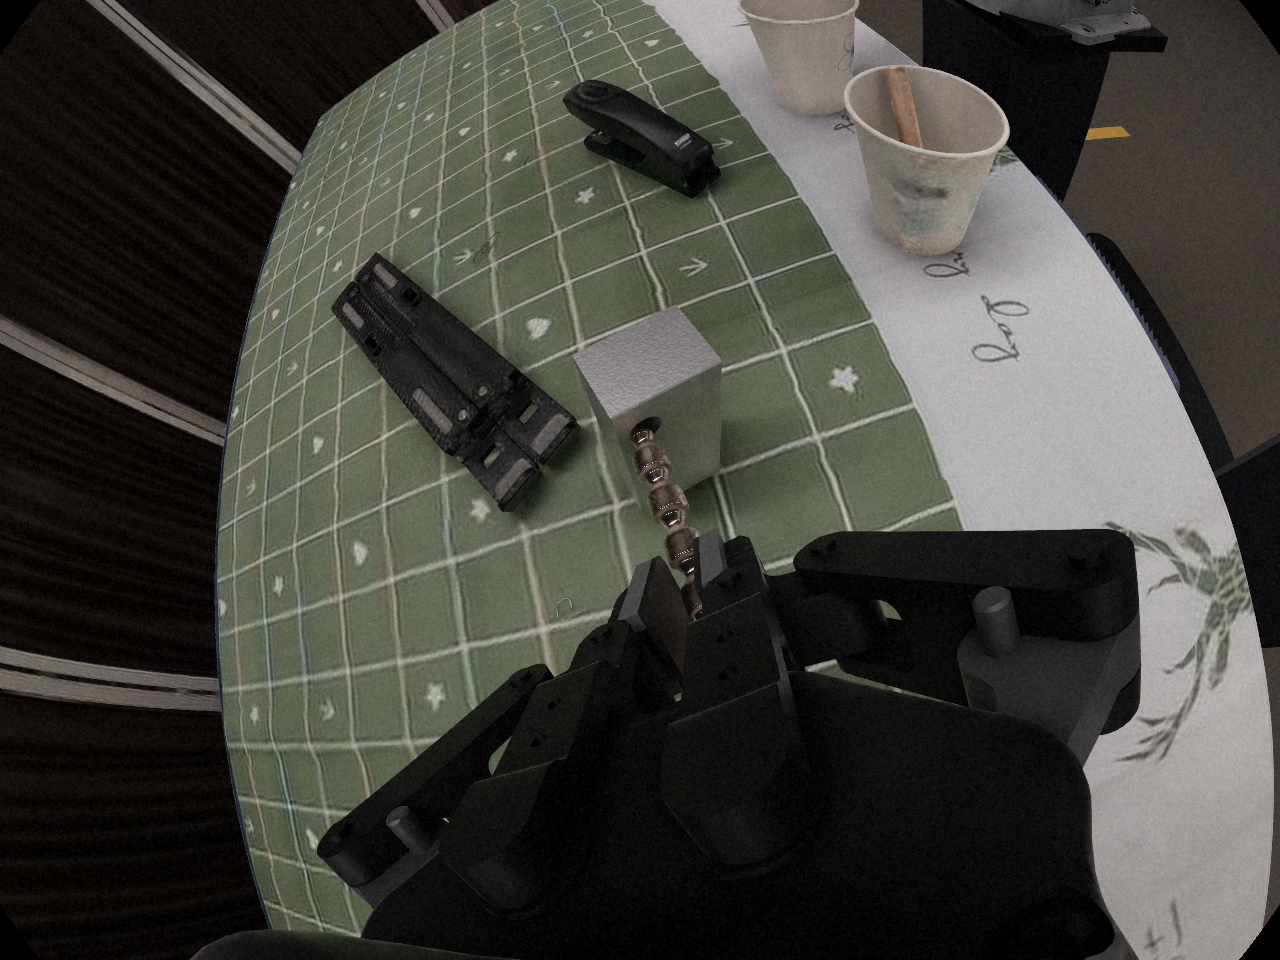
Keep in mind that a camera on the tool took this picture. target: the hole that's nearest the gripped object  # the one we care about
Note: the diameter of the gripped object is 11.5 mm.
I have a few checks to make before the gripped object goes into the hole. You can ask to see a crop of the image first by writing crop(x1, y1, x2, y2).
crop(580, 380, 770, 570)
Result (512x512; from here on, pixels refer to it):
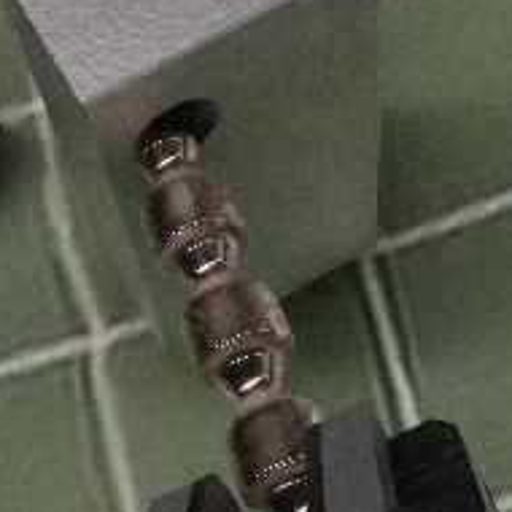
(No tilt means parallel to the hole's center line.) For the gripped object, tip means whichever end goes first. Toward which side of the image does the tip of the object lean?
Right
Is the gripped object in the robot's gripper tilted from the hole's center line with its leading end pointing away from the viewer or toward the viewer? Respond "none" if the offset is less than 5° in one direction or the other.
away
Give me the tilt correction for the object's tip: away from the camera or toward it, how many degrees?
Toward the camera, 9.8°
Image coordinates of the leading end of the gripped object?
(165, 151)
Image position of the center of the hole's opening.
(176, 132)
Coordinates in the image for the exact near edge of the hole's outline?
(163, 111)
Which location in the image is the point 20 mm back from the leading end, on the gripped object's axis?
(215, 280)
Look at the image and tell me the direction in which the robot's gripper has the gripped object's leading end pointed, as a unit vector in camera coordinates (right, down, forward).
[-0.29, -0.79, 0.54]
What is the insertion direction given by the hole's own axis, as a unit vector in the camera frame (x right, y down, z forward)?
[-0.47, -0.78, 0.41]
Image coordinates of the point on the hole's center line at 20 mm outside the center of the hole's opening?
(257, 258)
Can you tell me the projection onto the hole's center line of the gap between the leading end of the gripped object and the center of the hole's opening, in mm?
1
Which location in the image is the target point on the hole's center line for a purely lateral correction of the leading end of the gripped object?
(182, 140)
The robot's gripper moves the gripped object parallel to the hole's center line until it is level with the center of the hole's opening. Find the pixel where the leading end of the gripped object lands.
(160, 143)
